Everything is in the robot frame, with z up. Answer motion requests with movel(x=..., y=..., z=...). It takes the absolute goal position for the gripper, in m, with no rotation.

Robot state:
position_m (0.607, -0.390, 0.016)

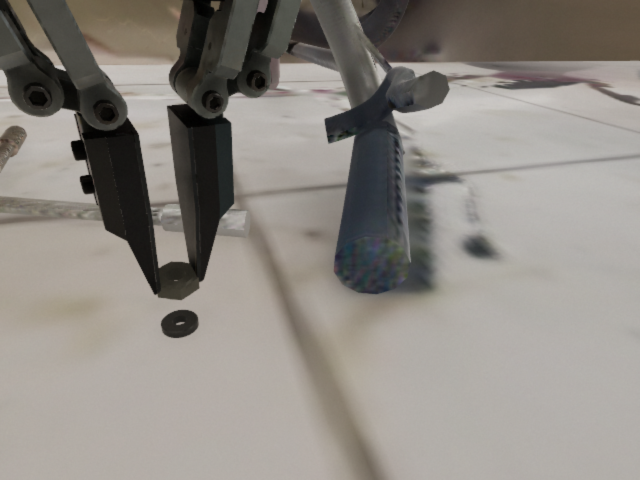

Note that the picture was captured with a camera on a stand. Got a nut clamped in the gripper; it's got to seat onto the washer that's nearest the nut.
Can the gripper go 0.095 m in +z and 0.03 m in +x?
movel(x=0.637, y=-0.390, z=0.111)
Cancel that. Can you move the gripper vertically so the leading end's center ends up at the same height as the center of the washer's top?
movel(x=0.607, y=-0.390, z=0.004)
